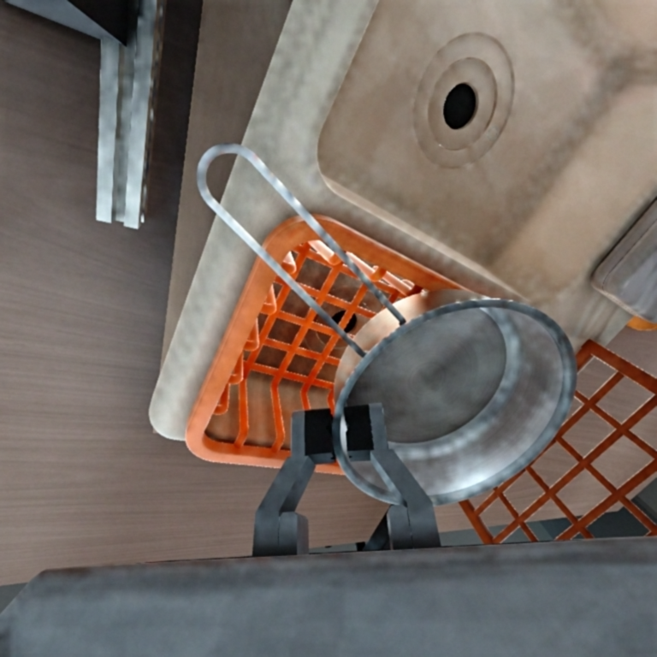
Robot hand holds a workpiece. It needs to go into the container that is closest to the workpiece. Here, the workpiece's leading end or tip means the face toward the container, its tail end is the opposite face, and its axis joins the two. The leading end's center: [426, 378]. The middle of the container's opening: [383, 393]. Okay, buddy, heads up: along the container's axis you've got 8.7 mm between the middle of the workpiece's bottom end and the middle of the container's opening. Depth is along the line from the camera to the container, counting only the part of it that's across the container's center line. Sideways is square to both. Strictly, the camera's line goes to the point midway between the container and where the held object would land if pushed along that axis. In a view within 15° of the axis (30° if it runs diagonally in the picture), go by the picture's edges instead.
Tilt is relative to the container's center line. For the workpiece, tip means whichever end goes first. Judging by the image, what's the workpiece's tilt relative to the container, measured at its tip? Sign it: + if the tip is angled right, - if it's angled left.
1.7°

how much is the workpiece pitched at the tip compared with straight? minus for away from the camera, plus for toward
-9.3°

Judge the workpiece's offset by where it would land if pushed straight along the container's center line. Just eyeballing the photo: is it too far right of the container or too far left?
It's too far right.

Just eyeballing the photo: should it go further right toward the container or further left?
It should go further left.

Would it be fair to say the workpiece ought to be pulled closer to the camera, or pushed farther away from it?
pushed

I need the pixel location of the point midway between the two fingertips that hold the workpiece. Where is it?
[338, 408]

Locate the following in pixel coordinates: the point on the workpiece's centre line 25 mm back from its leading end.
[452, 413]

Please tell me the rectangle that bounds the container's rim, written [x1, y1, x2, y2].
[194, 227, 543, 477]

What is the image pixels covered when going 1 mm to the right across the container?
2.0

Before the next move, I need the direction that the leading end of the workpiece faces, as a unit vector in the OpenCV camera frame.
[-0.15, -0.42, 0.90]

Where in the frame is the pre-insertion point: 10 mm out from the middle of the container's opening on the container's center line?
[391, 407]

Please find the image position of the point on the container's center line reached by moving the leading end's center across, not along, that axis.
[390, 405]

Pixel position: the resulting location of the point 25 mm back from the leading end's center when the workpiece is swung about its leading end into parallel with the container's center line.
[457, 417]

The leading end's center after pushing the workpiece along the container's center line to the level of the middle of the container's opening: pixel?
[417, 366]
